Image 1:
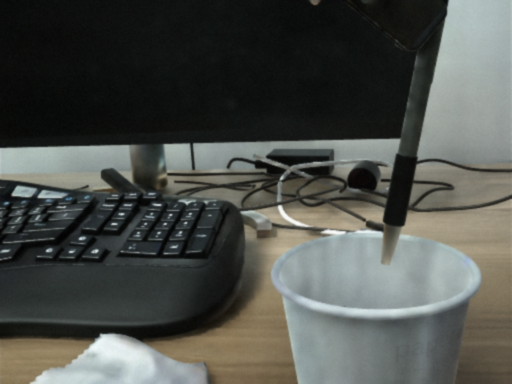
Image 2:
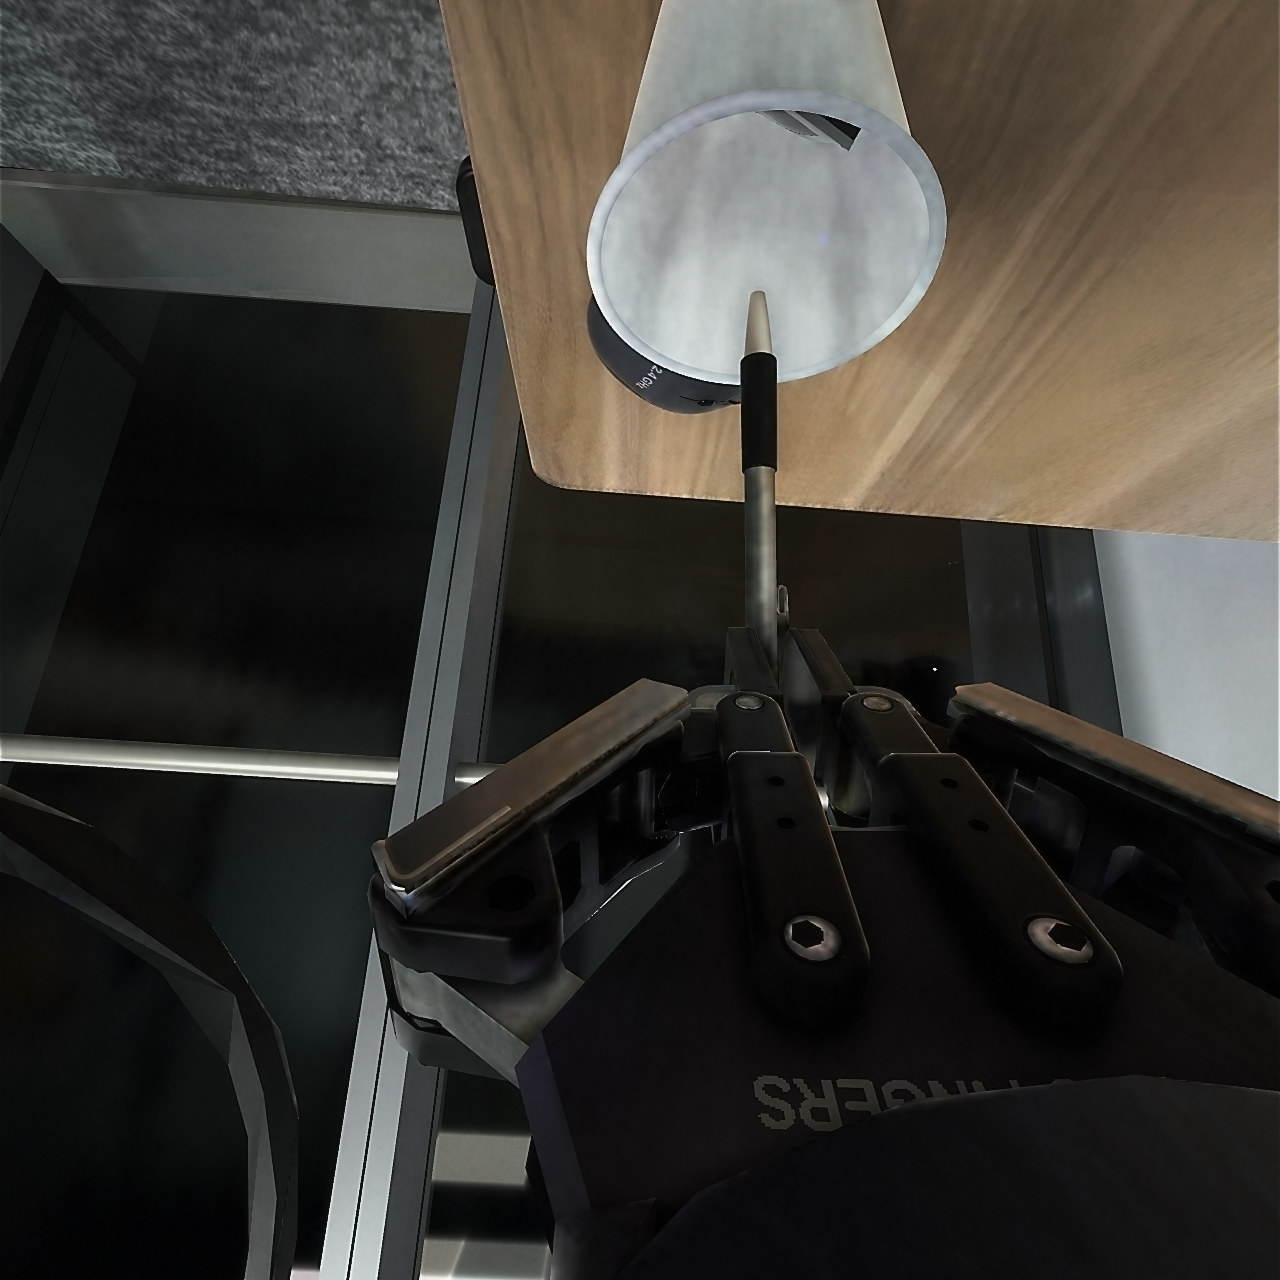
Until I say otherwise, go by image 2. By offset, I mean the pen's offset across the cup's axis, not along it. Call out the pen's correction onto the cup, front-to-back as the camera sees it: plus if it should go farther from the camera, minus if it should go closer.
-6 mm
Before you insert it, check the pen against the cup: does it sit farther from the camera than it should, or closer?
Farther
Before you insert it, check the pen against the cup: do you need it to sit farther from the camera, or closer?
Closer
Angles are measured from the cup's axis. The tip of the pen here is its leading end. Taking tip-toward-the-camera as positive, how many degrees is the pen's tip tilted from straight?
11 degrees
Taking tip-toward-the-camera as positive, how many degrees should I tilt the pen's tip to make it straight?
-11 degrees
